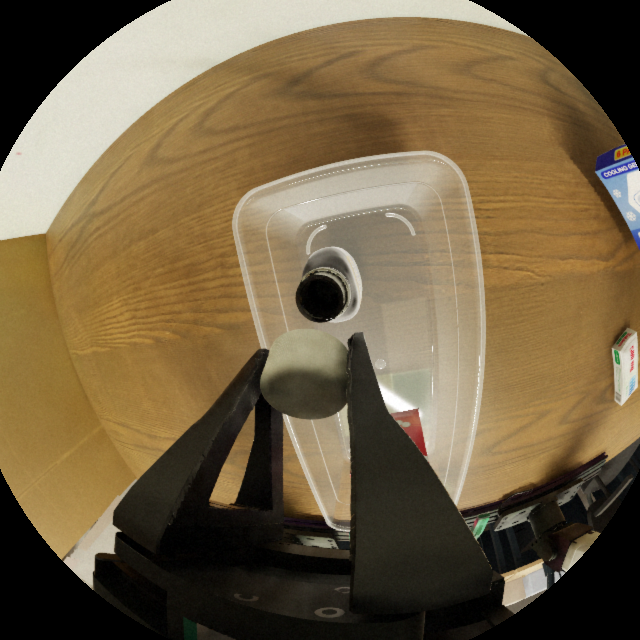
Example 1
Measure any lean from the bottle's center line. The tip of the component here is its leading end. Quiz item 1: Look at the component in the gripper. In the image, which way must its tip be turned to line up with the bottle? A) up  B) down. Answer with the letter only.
B

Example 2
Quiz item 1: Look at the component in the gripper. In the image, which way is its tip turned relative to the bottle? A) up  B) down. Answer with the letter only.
A

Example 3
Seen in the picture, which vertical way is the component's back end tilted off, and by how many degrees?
Down, 17°

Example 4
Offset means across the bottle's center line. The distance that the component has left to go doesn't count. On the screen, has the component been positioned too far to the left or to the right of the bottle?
It has been positioned too far to the right.

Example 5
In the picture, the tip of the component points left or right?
left

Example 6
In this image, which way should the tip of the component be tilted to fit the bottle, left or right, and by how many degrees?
Right, 5 degrees

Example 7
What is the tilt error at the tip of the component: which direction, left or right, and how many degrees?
Left, 5°

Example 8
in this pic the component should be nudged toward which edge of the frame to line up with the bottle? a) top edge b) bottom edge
a

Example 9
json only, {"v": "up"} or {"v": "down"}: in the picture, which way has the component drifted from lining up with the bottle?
{"v": "down"}

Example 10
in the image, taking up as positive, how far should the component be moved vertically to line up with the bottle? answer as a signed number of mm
+15 mm
